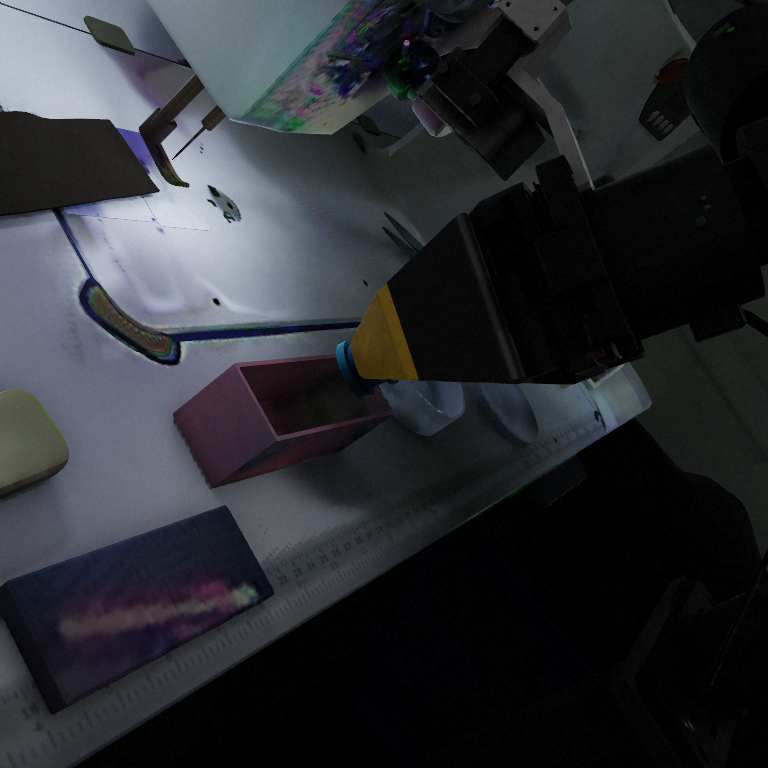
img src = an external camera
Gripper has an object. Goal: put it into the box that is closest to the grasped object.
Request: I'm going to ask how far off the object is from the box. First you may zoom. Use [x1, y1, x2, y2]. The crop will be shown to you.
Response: [170, 290, 440, 560]
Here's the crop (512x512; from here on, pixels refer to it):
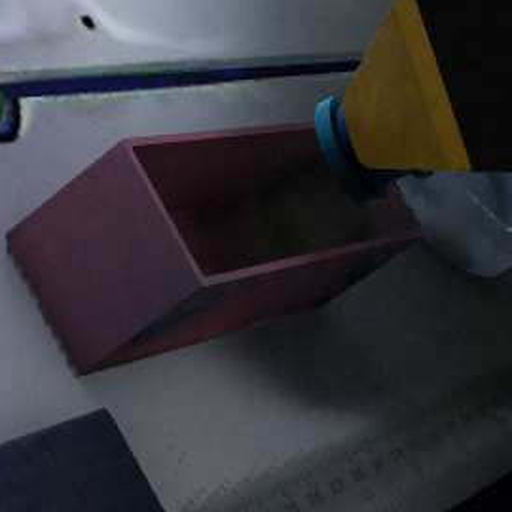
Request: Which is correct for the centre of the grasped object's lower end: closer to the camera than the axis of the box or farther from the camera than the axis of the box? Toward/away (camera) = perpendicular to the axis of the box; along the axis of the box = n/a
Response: Farther
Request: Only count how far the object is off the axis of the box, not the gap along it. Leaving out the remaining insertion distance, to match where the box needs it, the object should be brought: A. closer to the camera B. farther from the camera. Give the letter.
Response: A
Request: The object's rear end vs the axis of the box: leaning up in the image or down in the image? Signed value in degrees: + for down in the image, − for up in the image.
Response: 11
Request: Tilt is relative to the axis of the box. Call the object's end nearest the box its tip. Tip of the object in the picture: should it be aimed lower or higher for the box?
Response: lower
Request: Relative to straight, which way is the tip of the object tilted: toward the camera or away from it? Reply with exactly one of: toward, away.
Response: toward
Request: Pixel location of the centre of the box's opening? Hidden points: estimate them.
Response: (289, 191)
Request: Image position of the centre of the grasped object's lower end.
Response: (345, 153)
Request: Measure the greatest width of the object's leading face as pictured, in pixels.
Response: 112 px
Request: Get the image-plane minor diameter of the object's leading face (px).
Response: 39 px
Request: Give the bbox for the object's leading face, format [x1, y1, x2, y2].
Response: [314, 102, 374, 205]
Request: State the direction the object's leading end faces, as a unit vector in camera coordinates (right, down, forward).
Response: [-0.86, 0.40, 0.33]
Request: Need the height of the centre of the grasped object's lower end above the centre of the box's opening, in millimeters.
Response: 14.9 mm
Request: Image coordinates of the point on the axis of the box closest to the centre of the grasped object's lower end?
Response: (340, 154)
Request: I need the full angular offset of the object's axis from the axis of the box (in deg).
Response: 12°
